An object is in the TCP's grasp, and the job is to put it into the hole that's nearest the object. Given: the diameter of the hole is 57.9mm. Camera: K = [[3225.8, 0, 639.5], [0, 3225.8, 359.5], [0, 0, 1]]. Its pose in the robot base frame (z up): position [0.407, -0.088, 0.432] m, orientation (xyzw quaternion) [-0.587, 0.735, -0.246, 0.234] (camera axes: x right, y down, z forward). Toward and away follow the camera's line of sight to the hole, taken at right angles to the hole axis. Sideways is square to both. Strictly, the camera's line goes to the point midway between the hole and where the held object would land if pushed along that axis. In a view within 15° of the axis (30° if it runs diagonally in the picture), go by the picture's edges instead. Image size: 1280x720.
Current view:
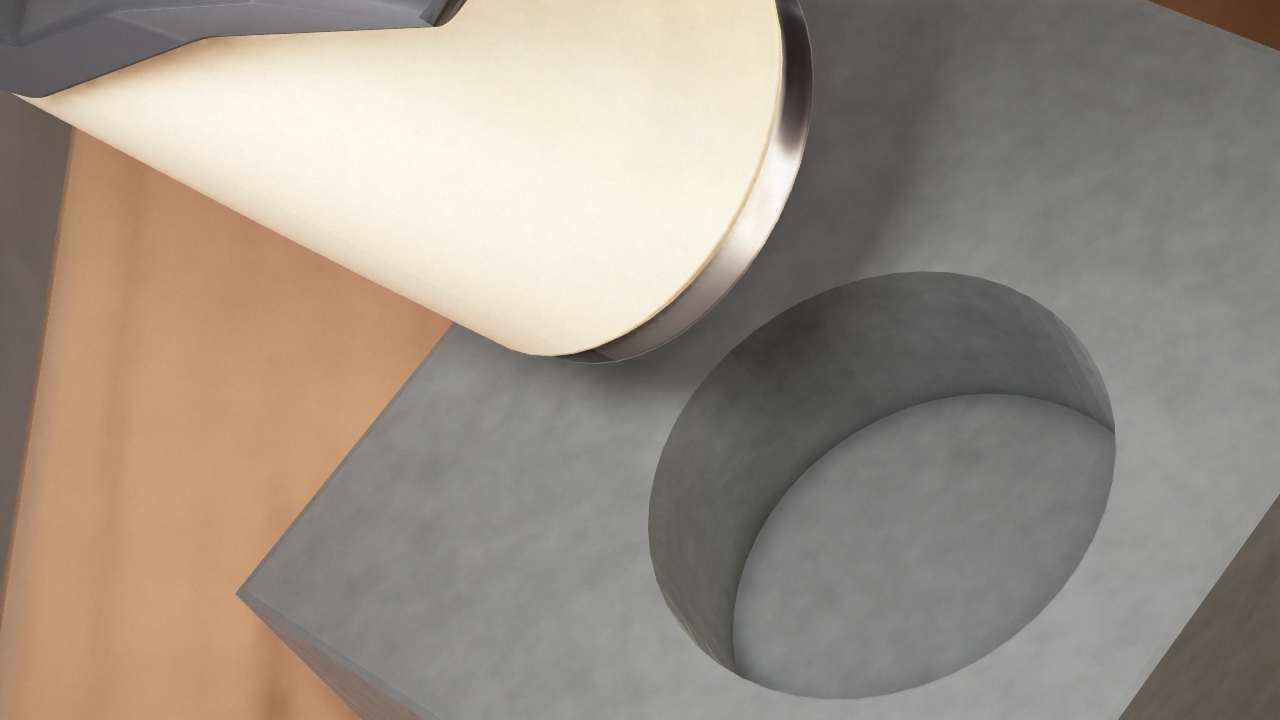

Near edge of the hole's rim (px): (990, 653)

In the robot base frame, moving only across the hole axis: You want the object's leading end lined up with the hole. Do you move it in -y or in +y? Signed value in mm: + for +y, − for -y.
-8

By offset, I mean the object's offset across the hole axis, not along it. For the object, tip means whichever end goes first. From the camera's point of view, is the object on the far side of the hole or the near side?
The far side

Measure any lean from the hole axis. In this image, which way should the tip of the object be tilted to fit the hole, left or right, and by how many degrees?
Left, 23 degrees
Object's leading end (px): (641, 147)
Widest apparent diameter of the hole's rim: 492 px
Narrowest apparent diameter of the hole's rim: 397 px

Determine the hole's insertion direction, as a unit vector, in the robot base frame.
[0.02, -0.33, -0.94]

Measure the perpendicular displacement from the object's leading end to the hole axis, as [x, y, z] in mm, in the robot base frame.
[-29.8, -8.2, 2.4]
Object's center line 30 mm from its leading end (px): (453, 55)
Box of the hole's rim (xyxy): [649, 272, 1115, 698]
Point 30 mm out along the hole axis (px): (789, 343)
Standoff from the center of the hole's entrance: 37 mm
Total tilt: 23°
